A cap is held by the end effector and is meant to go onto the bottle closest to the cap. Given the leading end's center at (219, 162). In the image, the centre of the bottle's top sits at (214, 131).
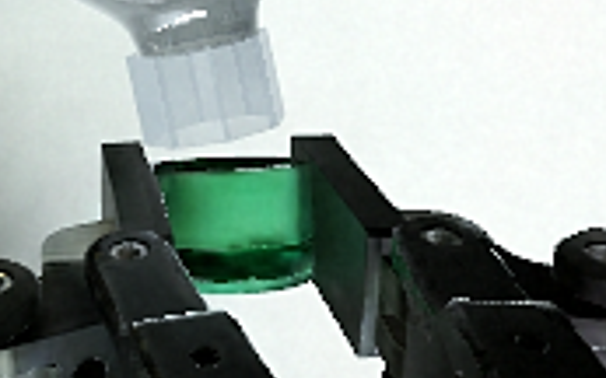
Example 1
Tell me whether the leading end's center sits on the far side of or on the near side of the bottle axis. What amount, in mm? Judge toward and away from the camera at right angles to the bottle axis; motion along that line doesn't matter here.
Unclear from this view: somewhere between 6 mm to the near side and 9 mm to the far side. A closer look or another angle would help.
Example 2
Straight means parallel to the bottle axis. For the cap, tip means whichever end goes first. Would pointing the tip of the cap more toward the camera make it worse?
No
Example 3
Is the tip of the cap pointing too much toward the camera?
No
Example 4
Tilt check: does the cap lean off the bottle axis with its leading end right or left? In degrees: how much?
8° right
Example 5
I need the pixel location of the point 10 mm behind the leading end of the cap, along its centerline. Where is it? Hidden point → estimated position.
(223, 220)
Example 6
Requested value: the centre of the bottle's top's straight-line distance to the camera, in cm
16.9 cm
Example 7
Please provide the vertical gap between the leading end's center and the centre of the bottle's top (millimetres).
5
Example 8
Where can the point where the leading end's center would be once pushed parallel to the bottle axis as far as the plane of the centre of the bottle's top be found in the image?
(213, 132)
